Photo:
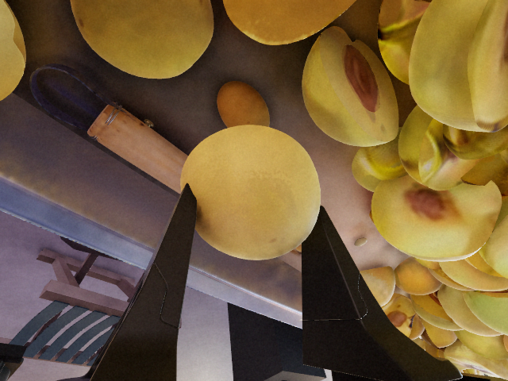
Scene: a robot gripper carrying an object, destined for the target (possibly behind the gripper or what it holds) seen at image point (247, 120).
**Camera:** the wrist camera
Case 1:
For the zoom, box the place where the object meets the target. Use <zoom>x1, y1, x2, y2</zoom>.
<zoom>130, 80, 370, 320</zoom>
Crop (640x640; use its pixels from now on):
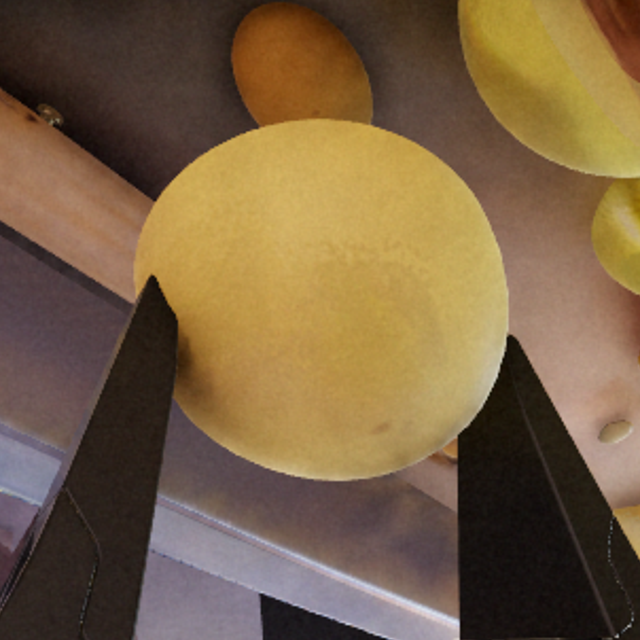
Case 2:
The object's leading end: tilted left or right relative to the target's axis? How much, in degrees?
left, 5°
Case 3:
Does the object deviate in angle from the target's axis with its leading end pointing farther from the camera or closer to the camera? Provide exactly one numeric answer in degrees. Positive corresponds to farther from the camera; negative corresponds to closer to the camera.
1
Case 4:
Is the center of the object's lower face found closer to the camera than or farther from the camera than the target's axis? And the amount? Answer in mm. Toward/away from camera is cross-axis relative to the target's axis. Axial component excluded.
farther, 9 mm
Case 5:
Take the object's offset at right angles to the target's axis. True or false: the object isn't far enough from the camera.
False
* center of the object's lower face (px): (329, 297)
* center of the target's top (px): (313, 108)
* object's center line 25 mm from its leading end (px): (366, 399)
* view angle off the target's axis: 27°
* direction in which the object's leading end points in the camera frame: [-0.22, -0.60, 0.77]
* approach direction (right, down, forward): [-0.15, -0.63, 0.76]
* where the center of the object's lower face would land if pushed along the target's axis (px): (295, 149)
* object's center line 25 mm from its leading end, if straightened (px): (354, 405)
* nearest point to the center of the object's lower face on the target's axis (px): (355, 249)
